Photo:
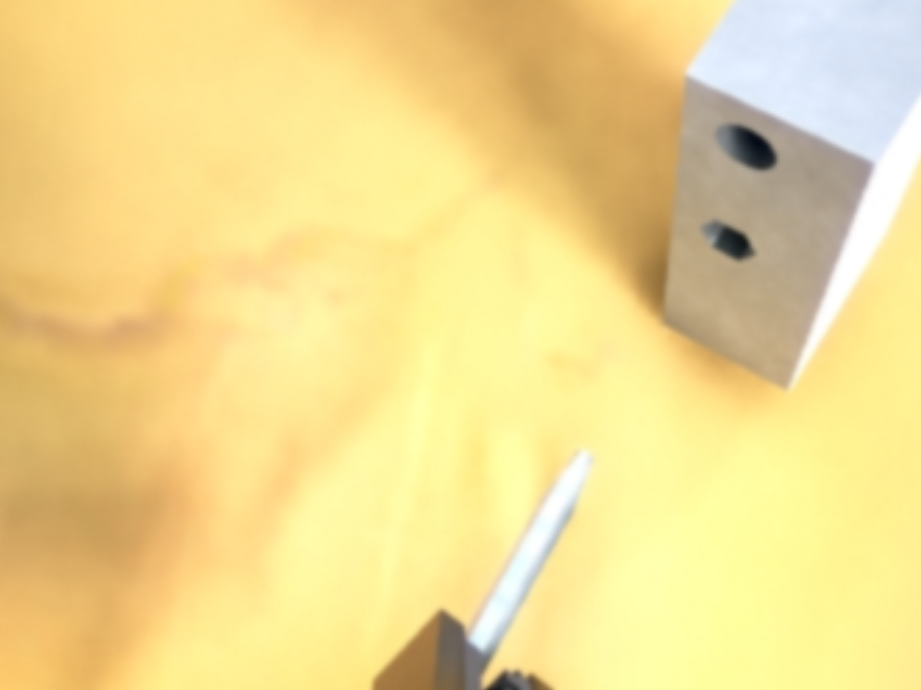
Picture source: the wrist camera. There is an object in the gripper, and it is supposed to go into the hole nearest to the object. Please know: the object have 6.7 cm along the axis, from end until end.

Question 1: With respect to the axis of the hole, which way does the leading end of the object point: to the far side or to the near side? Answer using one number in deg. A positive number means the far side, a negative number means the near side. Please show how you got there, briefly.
If it were straight, the object would be seen about 76° from end-on
It's seen about 66° from end-on
Its tail end leans 76 - 66 = 10° to the near side, so its leading end points to the far side
Answer: +10
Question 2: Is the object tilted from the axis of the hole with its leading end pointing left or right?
left
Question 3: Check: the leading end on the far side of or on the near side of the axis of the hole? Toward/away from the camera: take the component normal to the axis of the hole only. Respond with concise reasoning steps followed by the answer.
Leading end at [585, 455], hole at [727, 240]
Gap along the axis ≈ 32.7 mm
Pushed straight in, it lands at [711, 258]
Its miss has a component of 23.5 px to the far side
Scale that way ≈ 3.2 px/mm
Offset = 23.5 / 3.2 = 7.3 mm
Answer: far side
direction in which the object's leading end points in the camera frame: [0.49, -0.77, 0.41]
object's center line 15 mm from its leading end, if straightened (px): [523, 551]
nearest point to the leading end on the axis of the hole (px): [596, 445]
